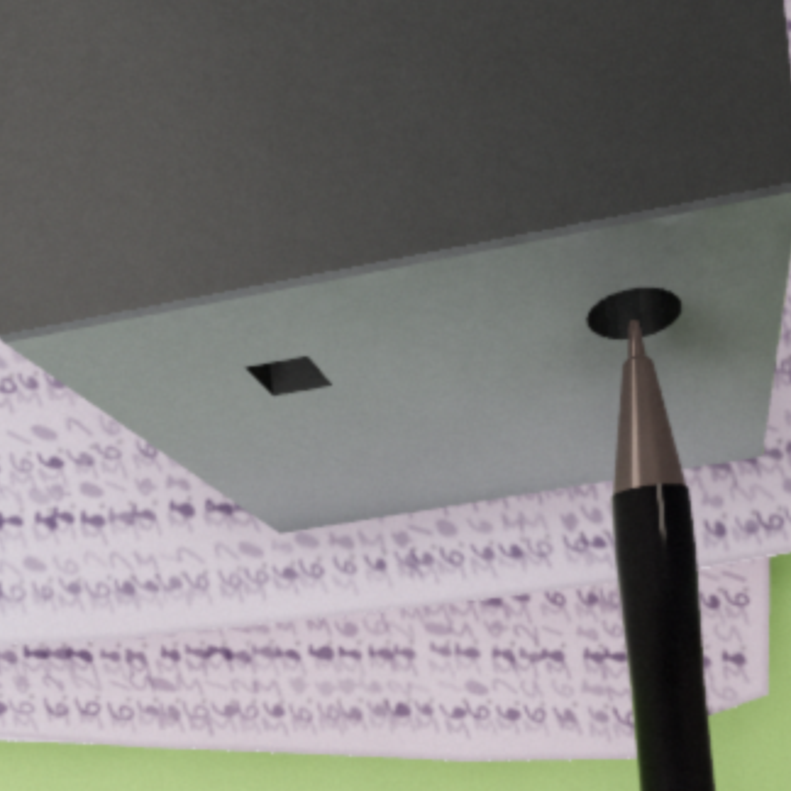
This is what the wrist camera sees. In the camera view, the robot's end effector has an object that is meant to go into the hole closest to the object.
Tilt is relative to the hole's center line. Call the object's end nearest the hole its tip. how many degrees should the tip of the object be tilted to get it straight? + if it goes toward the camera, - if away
-8°

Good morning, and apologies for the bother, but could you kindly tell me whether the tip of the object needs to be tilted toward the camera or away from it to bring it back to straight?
Away

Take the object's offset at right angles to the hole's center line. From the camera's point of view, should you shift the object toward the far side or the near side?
The far side

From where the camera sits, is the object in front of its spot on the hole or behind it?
in front
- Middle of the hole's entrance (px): [634, 314]
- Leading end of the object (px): [633, 319]
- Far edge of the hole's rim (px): [636, 338]
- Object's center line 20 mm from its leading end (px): [653, 535]
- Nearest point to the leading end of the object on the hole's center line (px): [636, 331]
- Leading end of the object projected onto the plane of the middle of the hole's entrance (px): [631, 302]
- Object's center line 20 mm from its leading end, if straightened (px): [656, 528]
